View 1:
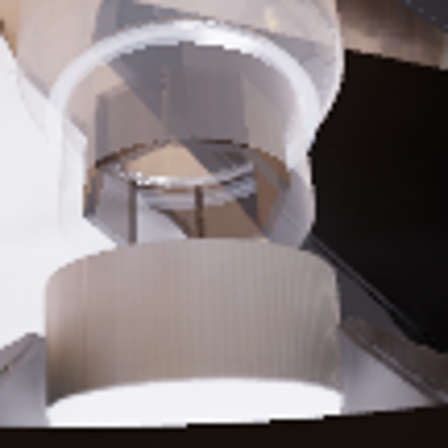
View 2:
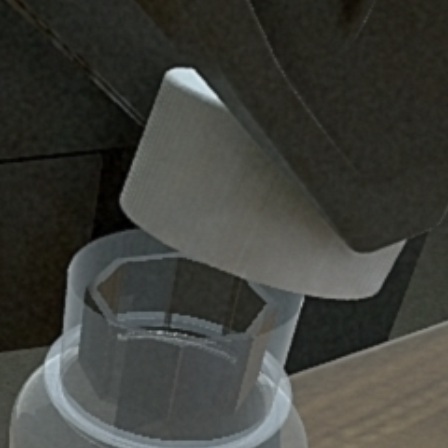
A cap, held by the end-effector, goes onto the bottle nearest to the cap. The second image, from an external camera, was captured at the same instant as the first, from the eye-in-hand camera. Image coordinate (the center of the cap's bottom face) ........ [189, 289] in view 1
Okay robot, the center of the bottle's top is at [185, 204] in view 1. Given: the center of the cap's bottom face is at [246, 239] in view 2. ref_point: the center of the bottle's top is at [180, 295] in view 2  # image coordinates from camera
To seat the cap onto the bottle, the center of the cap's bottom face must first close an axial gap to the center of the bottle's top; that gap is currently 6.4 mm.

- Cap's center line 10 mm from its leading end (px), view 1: [193, 361]
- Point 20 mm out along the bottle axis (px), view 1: [189, 333]
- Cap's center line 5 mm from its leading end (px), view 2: [261, 204]
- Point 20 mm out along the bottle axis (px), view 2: [206, 158]
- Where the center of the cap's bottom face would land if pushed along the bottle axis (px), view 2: [237, 279]
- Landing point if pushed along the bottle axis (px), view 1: [188, 250]
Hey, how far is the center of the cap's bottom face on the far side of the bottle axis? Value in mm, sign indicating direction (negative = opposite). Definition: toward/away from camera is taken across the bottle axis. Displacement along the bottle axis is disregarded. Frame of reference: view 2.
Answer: 7.1
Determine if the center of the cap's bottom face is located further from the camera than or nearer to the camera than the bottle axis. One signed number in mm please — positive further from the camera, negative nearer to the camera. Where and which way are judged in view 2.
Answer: 7.1
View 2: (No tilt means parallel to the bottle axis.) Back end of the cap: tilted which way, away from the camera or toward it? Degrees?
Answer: Away from the camera, 11°
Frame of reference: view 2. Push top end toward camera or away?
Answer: toward
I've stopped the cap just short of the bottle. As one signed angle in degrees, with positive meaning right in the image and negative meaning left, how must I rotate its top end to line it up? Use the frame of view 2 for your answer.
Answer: -11°
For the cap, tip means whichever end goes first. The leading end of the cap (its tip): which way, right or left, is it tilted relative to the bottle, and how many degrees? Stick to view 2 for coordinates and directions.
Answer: Left, 11°
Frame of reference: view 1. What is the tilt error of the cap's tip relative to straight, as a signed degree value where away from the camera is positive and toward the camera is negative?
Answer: -16°
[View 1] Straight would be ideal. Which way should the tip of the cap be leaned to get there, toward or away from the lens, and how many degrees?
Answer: Away from the lens, 16°
